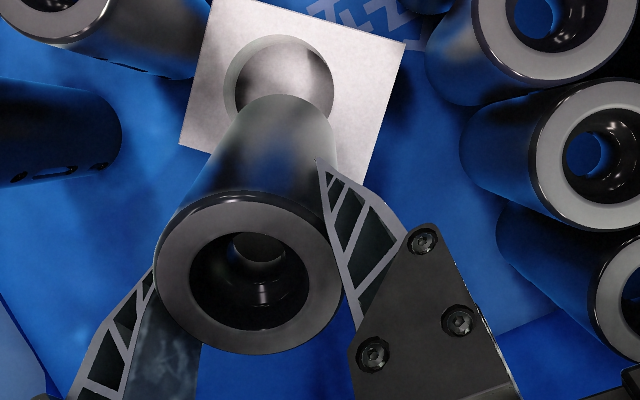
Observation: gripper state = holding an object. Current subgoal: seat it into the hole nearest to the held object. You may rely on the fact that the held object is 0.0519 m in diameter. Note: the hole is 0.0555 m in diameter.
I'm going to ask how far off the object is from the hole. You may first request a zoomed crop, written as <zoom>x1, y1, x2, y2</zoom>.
<zoom>30, 0, 380, 350</zoom>
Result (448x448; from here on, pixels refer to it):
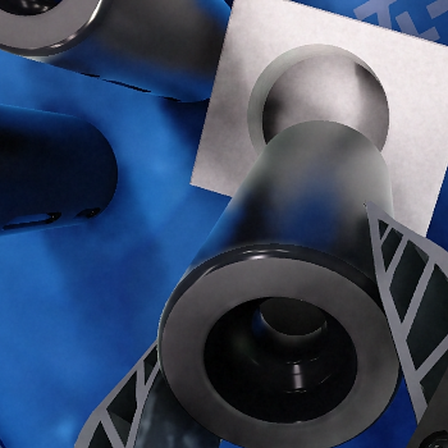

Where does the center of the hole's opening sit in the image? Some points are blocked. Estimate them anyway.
(317, 118)

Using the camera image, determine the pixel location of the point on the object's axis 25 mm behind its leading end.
(316, 212)

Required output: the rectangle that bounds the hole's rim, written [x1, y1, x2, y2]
[247, 43, 389, 190]

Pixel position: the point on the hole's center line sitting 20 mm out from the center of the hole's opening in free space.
(308, 113)

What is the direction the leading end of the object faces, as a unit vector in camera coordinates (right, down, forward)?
[0.00, -0.43, 0.90]

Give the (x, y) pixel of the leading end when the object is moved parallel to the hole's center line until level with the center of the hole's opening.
(325, 187)

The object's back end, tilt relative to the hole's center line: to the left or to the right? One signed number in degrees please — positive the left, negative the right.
-4

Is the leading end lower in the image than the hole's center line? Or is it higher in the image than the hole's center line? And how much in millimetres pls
26.6 mm lower

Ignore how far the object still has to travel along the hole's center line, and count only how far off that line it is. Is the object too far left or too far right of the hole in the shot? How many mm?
Right, 2.9 mm

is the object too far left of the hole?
no

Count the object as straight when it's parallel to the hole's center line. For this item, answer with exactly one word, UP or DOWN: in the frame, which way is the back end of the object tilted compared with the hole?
DOWN

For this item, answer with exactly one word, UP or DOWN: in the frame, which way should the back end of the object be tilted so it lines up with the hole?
UP
